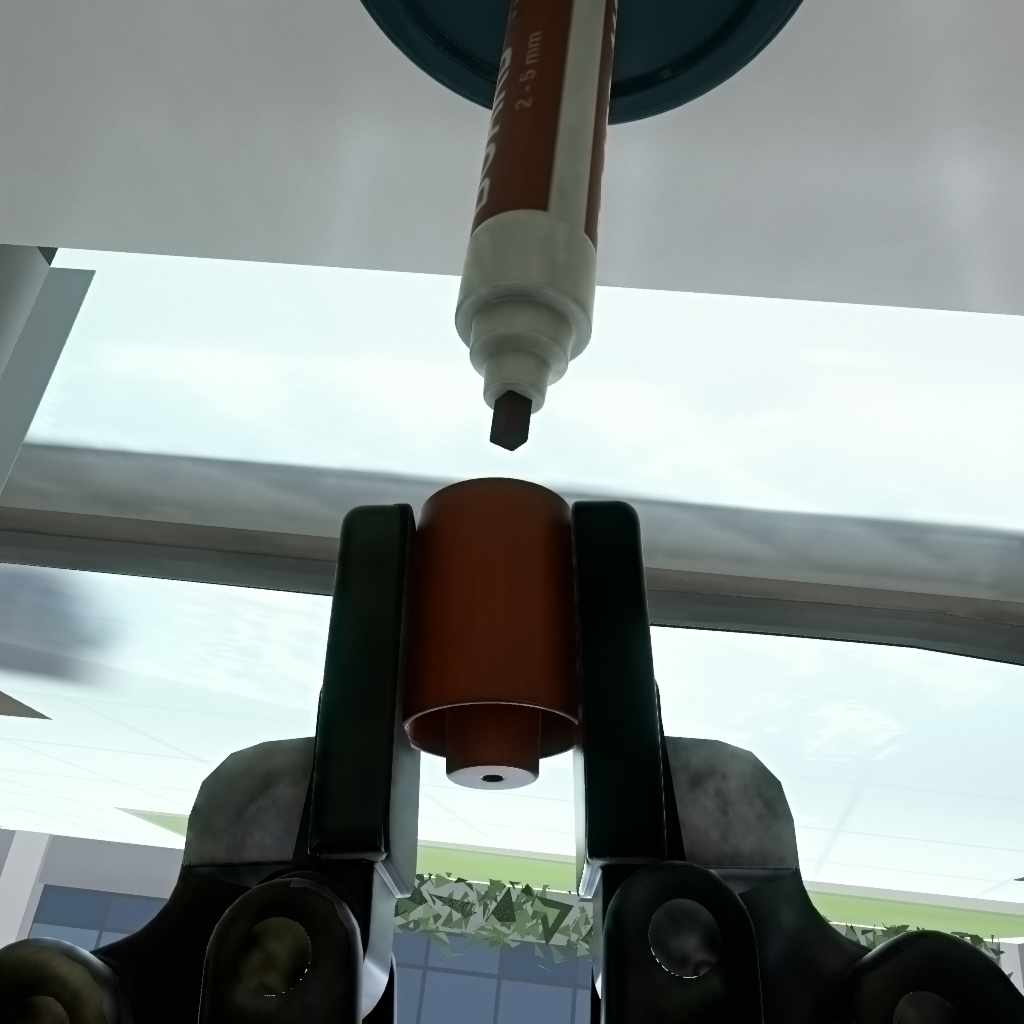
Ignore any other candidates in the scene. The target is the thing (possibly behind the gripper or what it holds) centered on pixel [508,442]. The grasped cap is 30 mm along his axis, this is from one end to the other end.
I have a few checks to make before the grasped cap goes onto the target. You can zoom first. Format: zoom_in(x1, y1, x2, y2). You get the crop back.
zoom_in(340, 340, 830, 830)
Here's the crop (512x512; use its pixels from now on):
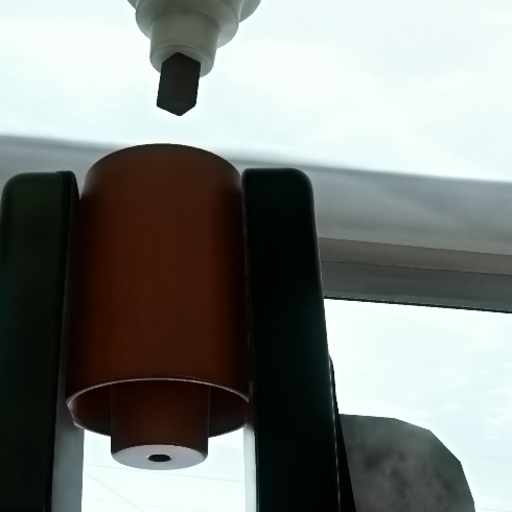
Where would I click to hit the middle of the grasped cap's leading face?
(163, 187)
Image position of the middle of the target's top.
(175, 106)
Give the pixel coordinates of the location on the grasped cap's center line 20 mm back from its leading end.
(160, 356)
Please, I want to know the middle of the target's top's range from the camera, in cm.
11.0 cm
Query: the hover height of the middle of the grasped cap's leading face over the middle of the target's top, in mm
9.8
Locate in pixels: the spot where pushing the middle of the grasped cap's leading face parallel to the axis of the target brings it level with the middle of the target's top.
(173, 113)
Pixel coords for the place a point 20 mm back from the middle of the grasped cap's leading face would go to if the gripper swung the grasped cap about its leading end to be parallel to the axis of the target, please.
(141, 361)
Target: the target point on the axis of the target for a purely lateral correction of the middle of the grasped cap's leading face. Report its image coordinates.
(166, 181)
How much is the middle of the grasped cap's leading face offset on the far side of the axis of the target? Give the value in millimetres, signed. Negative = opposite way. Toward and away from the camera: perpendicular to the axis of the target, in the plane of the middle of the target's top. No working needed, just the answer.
1.5
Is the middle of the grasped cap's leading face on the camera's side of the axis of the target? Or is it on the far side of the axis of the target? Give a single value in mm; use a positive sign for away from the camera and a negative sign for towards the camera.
1.5
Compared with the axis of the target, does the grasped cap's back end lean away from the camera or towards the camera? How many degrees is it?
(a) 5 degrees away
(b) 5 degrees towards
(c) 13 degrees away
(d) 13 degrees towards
b
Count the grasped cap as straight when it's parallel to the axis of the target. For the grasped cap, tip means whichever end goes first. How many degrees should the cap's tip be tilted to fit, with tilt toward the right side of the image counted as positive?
6°
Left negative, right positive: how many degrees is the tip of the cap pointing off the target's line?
-6°
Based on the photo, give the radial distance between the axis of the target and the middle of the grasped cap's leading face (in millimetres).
1.5
